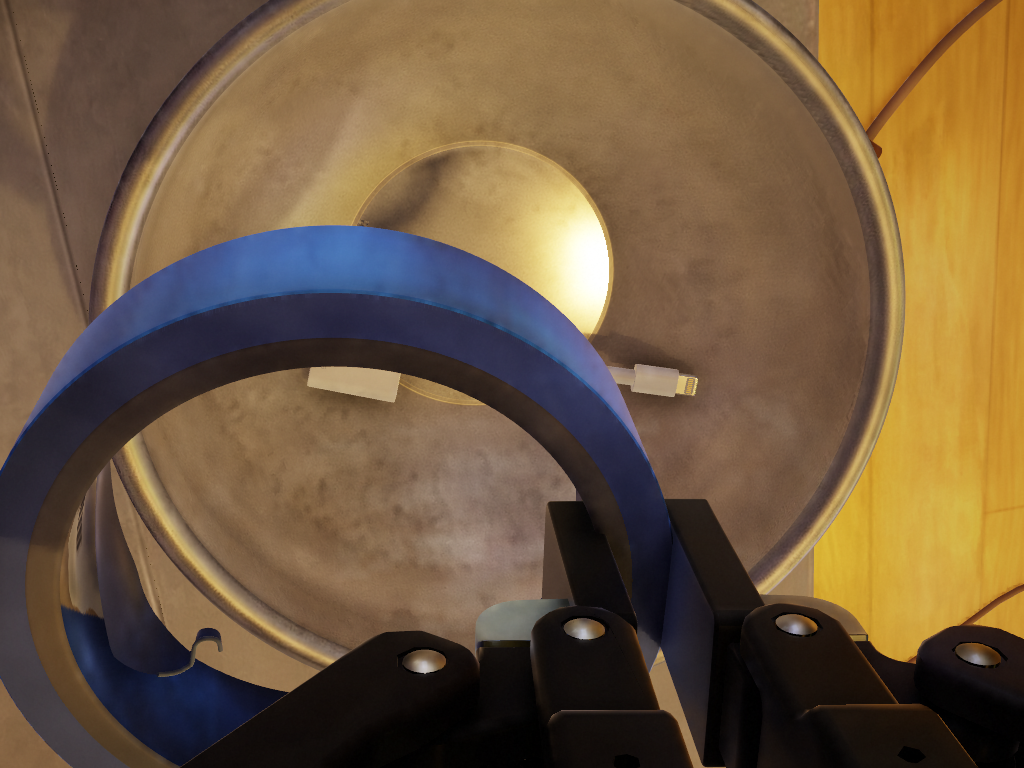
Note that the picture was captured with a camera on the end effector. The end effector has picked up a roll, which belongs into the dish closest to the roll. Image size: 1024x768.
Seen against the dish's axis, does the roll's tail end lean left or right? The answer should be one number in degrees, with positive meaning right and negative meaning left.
-2
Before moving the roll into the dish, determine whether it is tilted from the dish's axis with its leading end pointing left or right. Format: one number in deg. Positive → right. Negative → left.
+2
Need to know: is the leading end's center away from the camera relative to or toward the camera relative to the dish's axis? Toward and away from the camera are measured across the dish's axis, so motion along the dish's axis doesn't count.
toward
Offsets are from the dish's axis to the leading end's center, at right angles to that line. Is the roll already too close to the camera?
Yes
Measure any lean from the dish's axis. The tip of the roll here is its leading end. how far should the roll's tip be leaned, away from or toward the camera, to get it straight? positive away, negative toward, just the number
+5°
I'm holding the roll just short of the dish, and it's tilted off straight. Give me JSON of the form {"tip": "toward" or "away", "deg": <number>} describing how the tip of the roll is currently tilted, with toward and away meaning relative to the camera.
{"tip": "toward", "deg": 5}
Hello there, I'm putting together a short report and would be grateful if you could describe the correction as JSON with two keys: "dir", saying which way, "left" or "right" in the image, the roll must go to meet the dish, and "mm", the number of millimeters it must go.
{"dir": "right", "mm": 38}
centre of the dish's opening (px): (514, 367)
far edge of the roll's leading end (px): (401, 734)
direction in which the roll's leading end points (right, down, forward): [-0.12, -0.46, 0.88]
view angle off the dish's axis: 22°
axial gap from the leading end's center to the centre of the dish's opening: 94 mm
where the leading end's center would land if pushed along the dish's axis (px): (343, 322)
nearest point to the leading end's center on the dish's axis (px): (591, 568)
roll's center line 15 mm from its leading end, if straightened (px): (342, 562)
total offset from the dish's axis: 42 mm
